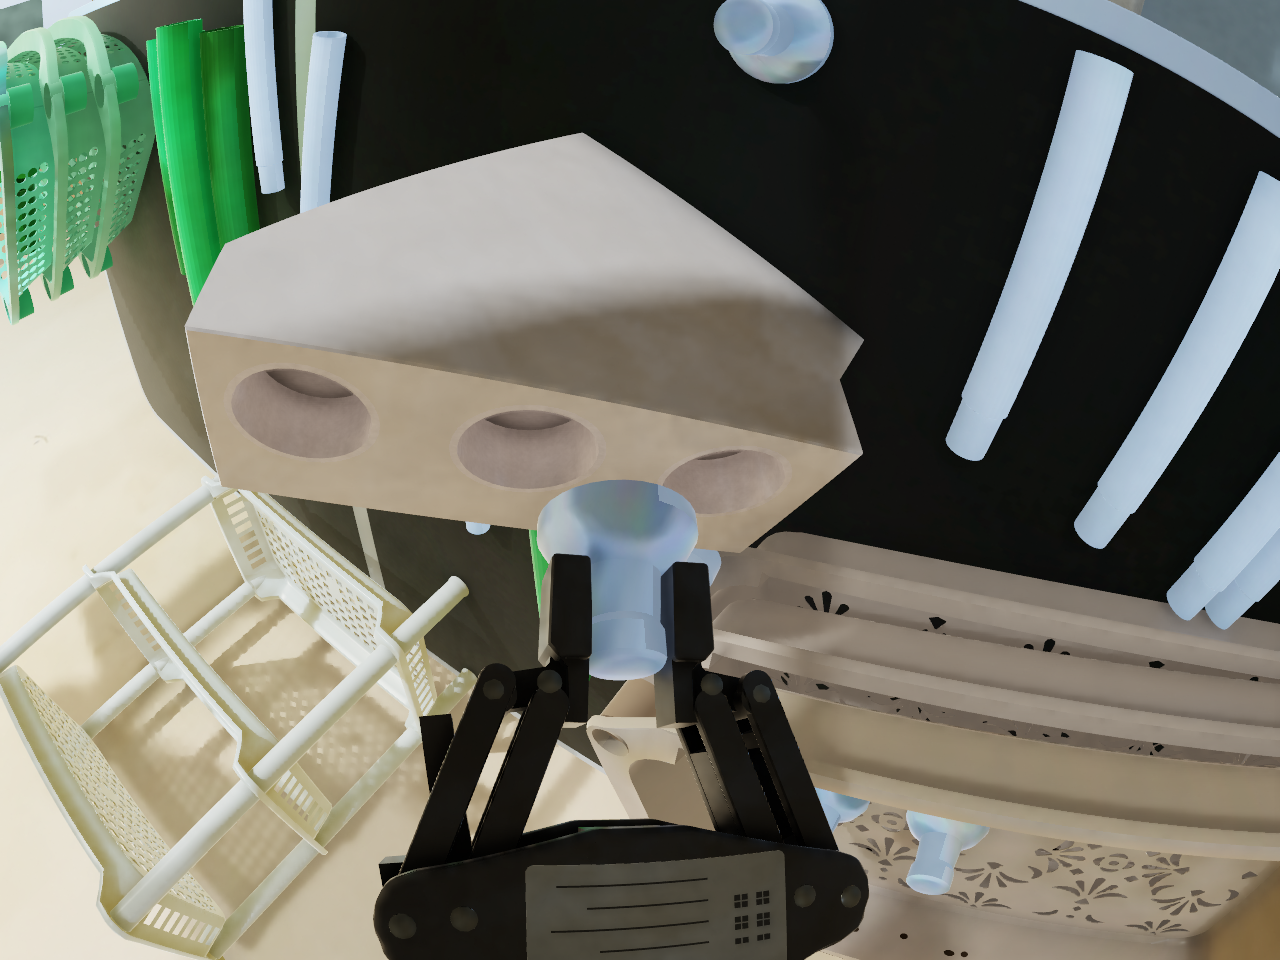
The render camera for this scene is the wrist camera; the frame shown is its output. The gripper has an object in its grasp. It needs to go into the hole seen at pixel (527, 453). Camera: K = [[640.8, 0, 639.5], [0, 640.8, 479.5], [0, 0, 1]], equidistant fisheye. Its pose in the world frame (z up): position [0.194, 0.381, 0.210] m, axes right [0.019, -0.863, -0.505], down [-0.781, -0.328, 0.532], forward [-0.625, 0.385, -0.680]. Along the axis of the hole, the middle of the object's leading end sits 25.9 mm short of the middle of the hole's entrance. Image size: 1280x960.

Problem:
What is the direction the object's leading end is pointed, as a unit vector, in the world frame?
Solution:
[0.26, 0.54, -0.80]
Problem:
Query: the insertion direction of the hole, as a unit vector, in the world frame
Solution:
[0.35, 0.55, -0.76]
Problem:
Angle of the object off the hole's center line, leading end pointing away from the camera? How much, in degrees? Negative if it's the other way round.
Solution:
5
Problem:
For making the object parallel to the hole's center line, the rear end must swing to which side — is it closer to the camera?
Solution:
no
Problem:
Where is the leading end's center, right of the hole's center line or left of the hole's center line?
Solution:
right
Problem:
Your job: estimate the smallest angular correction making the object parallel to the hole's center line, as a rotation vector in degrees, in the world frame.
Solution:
[2, -5, -3]
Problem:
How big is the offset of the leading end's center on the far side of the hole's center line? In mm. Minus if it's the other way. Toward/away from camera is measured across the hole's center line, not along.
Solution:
-9
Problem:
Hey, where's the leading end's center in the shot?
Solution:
[617, 526]
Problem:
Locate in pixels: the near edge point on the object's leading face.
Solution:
[620, 479]
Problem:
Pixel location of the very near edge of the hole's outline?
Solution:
[522, 410]
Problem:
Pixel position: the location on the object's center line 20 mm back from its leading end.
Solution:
[620, 608]
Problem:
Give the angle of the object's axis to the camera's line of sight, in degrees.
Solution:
58
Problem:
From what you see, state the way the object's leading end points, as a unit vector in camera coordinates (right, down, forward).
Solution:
[-0.06, -0.81, 0.59]
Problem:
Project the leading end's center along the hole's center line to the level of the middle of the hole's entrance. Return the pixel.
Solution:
[609, 430]
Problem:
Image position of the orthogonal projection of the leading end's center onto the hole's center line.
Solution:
[527, 546]
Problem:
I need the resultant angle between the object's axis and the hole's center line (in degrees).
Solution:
6
